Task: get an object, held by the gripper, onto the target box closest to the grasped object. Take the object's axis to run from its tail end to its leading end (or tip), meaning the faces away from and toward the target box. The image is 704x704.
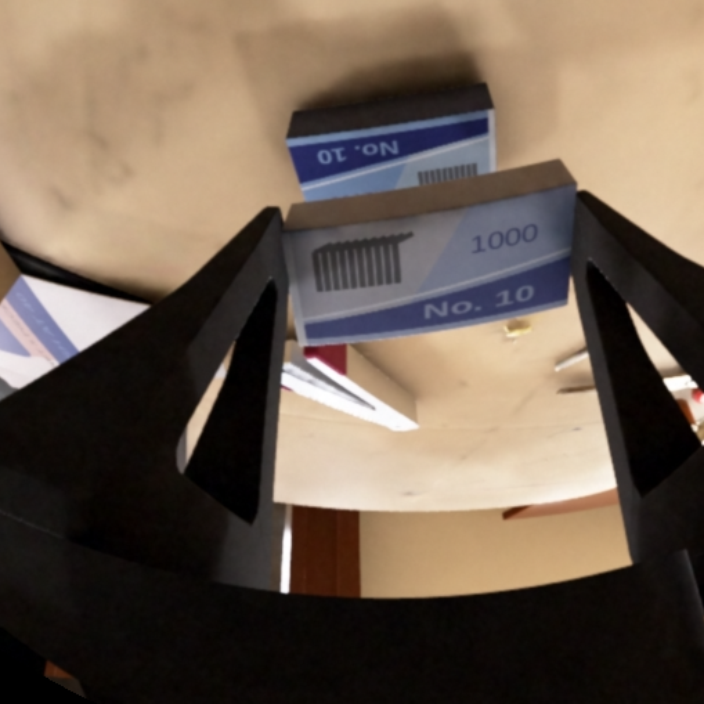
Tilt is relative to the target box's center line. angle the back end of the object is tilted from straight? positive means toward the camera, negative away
+16°

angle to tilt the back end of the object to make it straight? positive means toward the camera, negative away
-16°

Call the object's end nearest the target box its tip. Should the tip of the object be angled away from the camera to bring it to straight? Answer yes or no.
no

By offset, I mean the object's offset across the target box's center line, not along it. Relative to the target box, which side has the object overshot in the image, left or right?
Right

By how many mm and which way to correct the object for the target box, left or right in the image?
5.9 mm left

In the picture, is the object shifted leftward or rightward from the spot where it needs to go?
It's shifted rightward.
